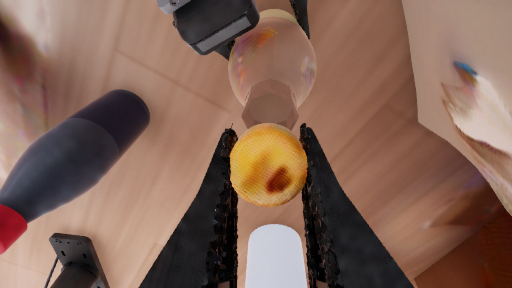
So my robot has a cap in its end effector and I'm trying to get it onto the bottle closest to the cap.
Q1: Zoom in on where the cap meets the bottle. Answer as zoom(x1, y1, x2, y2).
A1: zoom(190, 50, 350, 210)
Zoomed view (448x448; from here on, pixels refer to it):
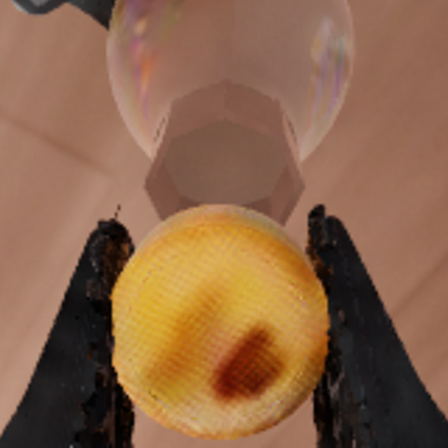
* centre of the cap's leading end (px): (218, 300)
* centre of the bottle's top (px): (223, 186)
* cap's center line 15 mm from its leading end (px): (217, 328)
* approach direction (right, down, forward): [0.07, -0.53, 0.84]
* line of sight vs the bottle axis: 26.1 degrees
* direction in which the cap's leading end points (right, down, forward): [0.06, -0.22, 0.97]
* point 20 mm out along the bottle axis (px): (220, 249)
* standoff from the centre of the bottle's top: 10.6 mm
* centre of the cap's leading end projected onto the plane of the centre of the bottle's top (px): (220, 265)
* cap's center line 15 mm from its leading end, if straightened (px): (216, 359)
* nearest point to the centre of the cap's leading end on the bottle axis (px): (221, 217)
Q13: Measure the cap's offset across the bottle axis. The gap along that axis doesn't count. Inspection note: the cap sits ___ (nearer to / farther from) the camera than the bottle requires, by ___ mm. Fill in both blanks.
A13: Farther from, 15.4 mm
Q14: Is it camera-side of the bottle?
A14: No.
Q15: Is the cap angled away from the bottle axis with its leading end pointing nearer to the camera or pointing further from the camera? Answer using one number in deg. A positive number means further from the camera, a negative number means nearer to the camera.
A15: 19.3
